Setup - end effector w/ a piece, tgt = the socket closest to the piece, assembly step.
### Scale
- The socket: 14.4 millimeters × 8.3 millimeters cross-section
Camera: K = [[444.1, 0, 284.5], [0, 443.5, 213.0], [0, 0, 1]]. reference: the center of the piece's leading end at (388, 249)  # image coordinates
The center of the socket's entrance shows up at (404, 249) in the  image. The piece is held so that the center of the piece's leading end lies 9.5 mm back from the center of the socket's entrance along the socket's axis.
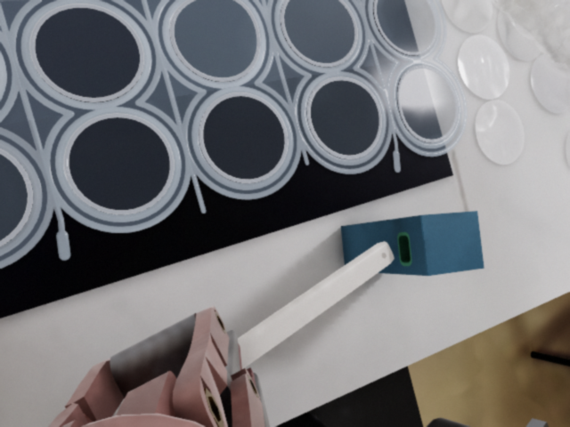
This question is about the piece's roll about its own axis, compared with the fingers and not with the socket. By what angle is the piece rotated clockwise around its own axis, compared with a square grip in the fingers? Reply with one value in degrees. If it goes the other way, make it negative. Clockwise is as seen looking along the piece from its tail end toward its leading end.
0
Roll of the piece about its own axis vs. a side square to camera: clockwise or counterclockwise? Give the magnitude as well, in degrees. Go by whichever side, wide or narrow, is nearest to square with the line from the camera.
Clockwise, 19°
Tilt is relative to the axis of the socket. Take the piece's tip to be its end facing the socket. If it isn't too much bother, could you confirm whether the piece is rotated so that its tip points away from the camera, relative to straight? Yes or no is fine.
Yes
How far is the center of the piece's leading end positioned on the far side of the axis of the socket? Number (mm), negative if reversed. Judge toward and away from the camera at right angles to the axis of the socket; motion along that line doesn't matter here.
+0.2
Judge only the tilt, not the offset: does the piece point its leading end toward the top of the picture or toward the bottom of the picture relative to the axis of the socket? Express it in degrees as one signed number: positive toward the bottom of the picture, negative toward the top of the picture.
-22
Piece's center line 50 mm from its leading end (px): (319, 298)
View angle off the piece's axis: 51°
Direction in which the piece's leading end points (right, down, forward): [0.76, -0.41, 0.50]
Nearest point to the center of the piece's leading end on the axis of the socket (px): (389, 250)
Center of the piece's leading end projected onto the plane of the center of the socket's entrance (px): (404, 248)
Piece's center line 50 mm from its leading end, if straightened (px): (301, 259)
